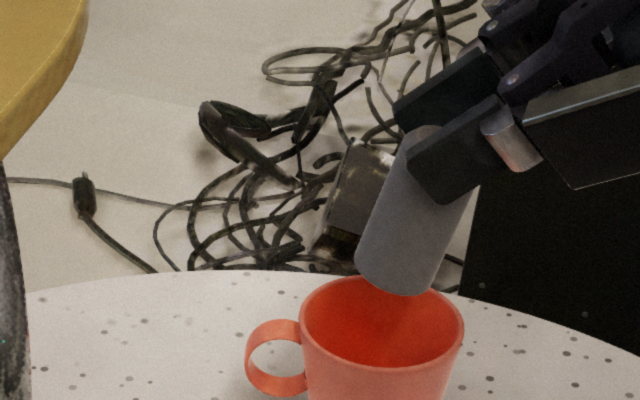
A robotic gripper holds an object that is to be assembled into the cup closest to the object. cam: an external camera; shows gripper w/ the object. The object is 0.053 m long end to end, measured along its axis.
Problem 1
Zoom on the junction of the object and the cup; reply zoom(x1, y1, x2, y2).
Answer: zoom(270, 120, 550, 400)
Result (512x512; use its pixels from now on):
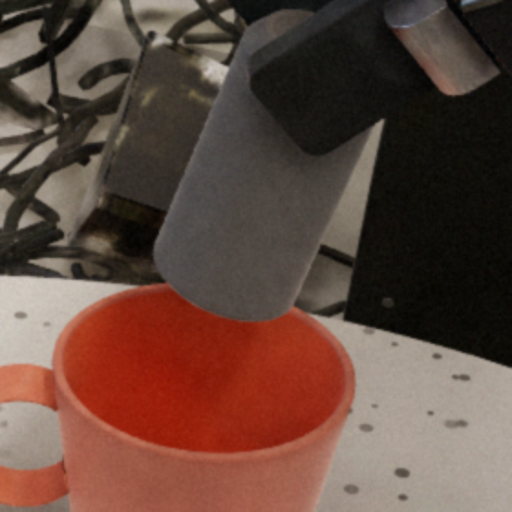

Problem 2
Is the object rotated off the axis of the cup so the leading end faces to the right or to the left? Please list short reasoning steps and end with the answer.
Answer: Leading end at [220, 282]
30 mm back along its center line: [278, 150]
If it were straight, that would be at [234, 144]
The difference has a component of 43.9 px to the right
At about 5.56 px/mm, that's 43.9 / 5.56 = 7.9 mm
Its tail end leans asin(7.9 / 30) = 15° that way, so its leading end points to the left
=> Left

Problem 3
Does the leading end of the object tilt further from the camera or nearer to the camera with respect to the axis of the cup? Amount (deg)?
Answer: 2° nearer

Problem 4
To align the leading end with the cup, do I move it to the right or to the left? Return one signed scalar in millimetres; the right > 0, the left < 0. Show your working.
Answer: Leading end at [220, 282], cup at [204, 366]
Gap along the axis ≈ 20.4 mm
Pushed straight in, it lands at [211, 372]
Its miss has a component of 7.3 px to the right
Scale that way ≈ 5.32 px/mm
Offset = 7.3 / 5.32 = 1.4 mm
=> -1.4

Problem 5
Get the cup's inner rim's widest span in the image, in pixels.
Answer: 285

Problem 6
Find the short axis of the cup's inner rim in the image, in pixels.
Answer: 163

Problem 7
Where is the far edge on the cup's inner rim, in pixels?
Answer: [212, 287]

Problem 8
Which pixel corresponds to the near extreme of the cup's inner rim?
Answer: [195, 450]

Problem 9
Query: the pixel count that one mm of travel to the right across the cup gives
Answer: 5.3

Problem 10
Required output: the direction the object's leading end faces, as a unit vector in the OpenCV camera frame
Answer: [-0.33, 0.81, 0.48]
